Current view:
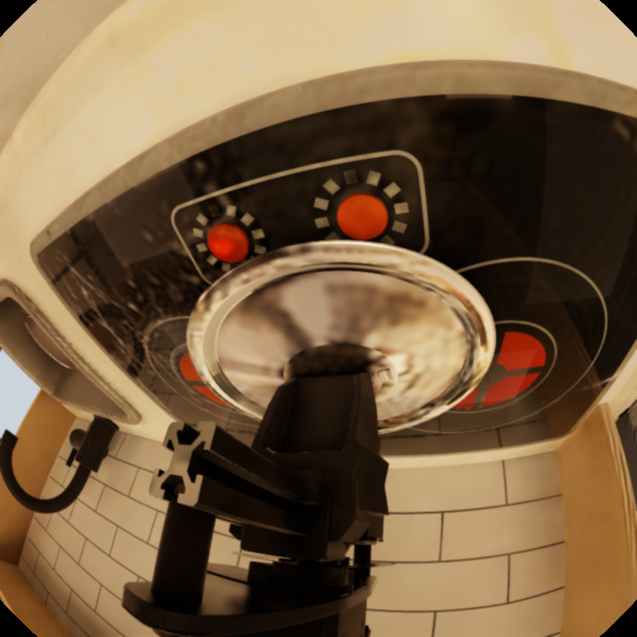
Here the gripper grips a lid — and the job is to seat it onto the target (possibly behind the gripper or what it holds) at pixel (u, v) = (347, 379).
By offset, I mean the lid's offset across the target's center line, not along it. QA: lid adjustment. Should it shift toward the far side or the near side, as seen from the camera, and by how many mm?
Far side, 18.2 mm
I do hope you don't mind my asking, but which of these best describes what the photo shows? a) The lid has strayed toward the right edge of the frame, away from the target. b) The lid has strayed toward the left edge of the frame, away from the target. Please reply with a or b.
b
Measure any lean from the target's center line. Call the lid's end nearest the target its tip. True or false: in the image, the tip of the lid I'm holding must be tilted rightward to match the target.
True
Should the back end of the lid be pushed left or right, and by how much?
Left, 5°
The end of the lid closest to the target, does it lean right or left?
It leans left.
